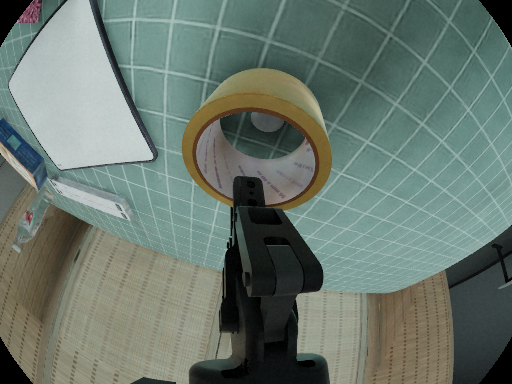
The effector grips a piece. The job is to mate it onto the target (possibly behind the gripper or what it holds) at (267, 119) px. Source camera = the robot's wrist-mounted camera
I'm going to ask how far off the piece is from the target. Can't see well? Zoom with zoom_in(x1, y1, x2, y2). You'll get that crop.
zoom_in(170, 40, 330, 200)
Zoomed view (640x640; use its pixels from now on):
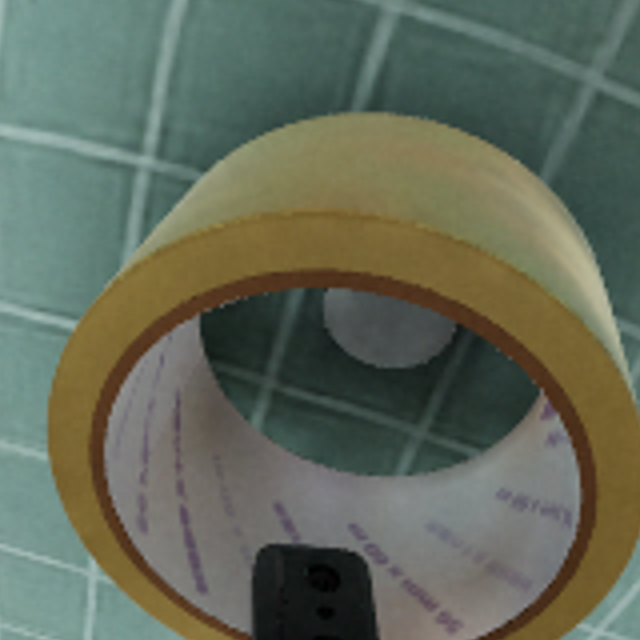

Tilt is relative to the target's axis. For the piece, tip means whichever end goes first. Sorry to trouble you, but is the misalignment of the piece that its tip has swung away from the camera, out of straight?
Yes

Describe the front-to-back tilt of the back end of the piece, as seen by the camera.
Leaning toward the camera

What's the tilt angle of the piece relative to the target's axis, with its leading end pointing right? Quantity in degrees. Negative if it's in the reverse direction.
0
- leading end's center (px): (373, 336)
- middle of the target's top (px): (388, 317)
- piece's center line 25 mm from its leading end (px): (358, 402)
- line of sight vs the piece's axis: 30°
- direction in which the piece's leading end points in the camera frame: [0.14, -0.74, 0.66]
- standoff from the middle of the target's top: 8 mm
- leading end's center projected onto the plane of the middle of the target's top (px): (378, 317)
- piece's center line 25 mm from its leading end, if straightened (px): (357, 405)
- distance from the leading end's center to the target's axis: 2 mm
